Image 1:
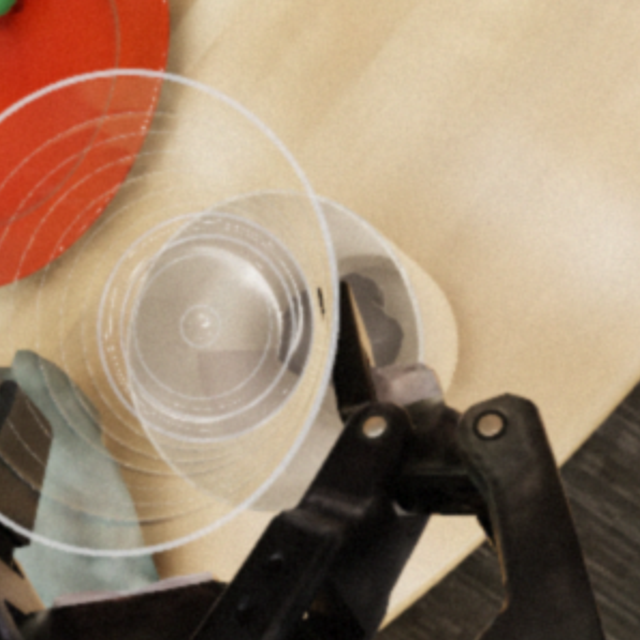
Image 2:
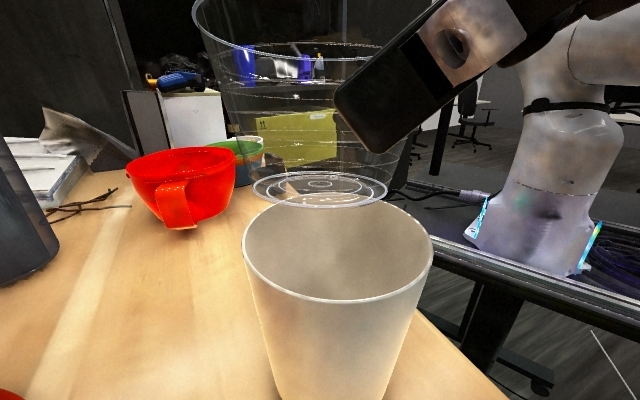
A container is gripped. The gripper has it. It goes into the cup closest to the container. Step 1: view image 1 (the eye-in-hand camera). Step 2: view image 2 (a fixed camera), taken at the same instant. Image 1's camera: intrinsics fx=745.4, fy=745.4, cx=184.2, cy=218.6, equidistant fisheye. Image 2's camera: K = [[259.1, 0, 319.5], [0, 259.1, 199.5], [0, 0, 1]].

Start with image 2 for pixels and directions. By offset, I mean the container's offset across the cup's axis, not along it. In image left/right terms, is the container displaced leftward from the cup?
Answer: Yes

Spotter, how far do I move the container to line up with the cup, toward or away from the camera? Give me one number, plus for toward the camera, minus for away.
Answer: -3.7 mm

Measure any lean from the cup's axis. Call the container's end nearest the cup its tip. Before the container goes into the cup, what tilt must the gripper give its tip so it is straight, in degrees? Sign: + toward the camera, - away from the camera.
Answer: -8.6°

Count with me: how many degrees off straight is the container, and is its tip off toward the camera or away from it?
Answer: 8.6 degrees, toward the camera.

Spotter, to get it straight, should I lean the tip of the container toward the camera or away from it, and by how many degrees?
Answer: Away from the camera, 8.6°
